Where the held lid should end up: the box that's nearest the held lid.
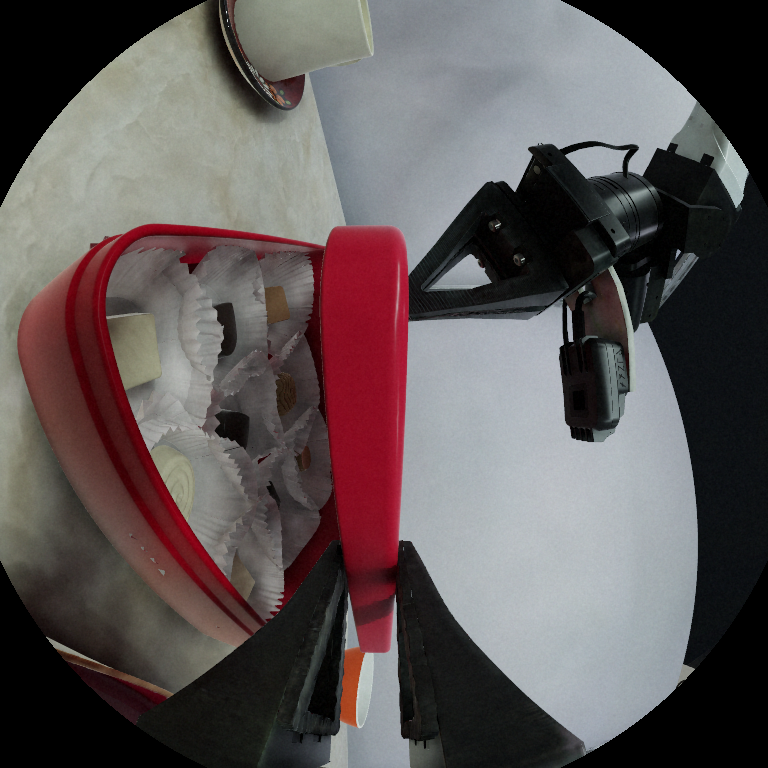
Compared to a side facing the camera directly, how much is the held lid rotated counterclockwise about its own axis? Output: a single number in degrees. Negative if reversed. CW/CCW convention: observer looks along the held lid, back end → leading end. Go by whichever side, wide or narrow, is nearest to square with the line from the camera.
30

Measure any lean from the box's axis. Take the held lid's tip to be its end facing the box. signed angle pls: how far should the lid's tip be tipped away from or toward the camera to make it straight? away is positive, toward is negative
+7°

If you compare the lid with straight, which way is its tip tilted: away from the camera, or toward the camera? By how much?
Toward the camera, 7 degrees

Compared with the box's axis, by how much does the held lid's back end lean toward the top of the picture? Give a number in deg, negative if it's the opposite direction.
0

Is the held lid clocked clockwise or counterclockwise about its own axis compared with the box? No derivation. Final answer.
Clockwise

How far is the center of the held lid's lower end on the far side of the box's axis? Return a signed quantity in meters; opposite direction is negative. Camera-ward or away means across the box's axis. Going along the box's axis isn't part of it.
0.0218
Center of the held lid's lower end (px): [363, 432]
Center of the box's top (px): [321, 433]
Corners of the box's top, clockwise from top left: [84, 220], [343, 249], [365, 464], [316, 672]
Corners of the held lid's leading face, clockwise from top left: [317, 207], [370, 264], [371, 466], [361, 660]
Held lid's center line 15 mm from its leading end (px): [390, 432]
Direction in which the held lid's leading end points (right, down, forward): [-1.00, -0.01, 0.00]
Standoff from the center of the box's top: 0.0173 m
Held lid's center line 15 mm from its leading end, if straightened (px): [390, 432]
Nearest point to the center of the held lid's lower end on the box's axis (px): [355, 433]
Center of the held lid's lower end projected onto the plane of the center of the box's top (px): [333, 432]
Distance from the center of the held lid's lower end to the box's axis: 0.0218 m
